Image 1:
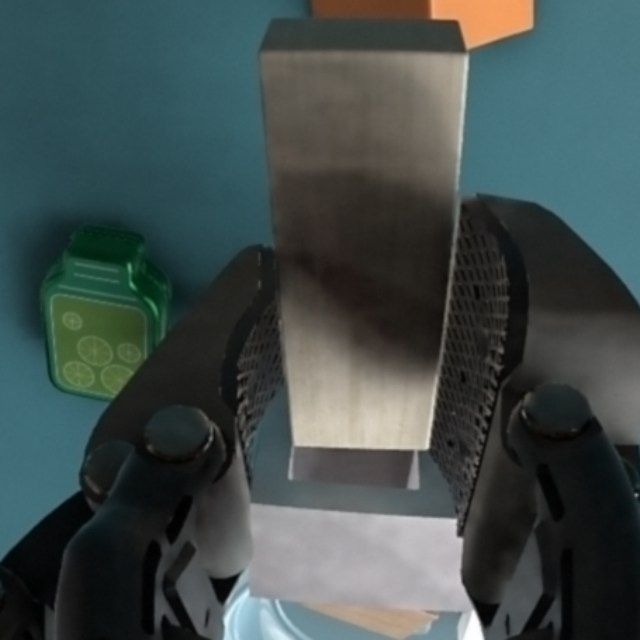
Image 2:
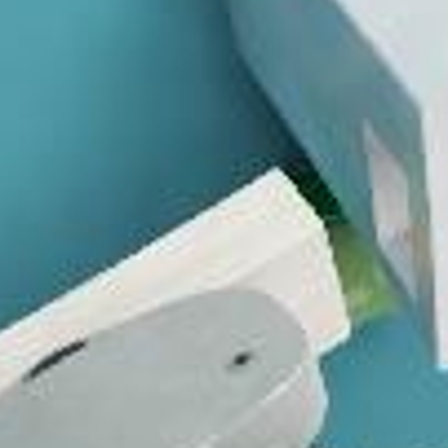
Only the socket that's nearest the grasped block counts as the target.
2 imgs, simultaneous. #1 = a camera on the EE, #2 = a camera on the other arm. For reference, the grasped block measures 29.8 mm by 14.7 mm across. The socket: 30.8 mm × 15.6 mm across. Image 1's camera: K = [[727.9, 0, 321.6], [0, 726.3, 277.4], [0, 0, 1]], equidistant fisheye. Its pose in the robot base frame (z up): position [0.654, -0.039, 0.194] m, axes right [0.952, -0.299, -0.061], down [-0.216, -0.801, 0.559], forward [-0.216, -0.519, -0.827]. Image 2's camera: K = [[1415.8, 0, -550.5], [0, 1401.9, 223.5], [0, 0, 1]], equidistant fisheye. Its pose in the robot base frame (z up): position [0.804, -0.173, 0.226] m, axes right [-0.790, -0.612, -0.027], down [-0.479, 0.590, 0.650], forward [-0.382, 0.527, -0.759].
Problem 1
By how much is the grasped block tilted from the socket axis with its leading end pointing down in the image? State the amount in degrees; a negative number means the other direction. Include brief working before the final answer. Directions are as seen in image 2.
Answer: Leading end at [317, 253]
10 mm back along its center line: [266, 284]
If it were straight, that would be at [262, 277]
The difference has a component of 8.4 px down in the image
At about 6.26 px/mm, that's 8.4 / 6.26 = 1.3 mm
Its back end leans asin(1.3 / 10) = 7° that way, so its leading end points up in the image
=> -7

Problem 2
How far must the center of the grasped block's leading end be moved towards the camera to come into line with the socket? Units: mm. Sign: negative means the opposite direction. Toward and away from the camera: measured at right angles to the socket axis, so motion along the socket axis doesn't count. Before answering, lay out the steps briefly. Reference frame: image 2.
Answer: Image 2: leading end at [317, 253], socket at [391, 211]
Image 1: leading end at [361, 423], socket at [354, 460]
Let g be the gap along the axis, d the offset away from image 2's camera, and s the offset downward in image 2
s ≈ 1.2 mm
In image 2 it looks 13.8 mm out along the axis: 0.97 g + 0.25 d = 13.8
In image 1 it looks 0.3 mm across the axis (right is positive): -0.81 d - 0.58 s = 0.3
Solving: g = 14.5 mm, d = -1.2 mm
=> -1.2

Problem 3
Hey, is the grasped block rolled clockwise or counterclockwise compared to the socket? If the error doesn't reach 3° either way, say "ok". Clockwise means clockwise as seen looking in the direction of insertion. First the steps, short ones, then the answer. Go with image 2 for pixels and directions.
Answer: Across its leading end, its midline runs from [295, 224] to [339, 282]
Matched to the socket, that would run from [295, 224] to [339, 282]
So it's rolled about 0°
=> ok
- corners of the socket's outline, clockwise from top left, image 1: [293, 431], [417, 441], [419, 489], [287, 479]
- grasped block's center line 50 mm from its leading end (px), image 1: [363, 247]
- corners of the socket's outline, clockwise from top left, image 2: [361, 114], [406, 177], [416, 305], [378, 242]
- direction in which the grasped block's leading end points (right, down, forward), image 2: [0.81, -0.50, -0.32]
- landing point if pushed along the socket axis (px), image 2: [395, 217]
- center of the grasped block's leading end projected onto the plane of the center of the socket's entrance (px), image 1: [355, 465]
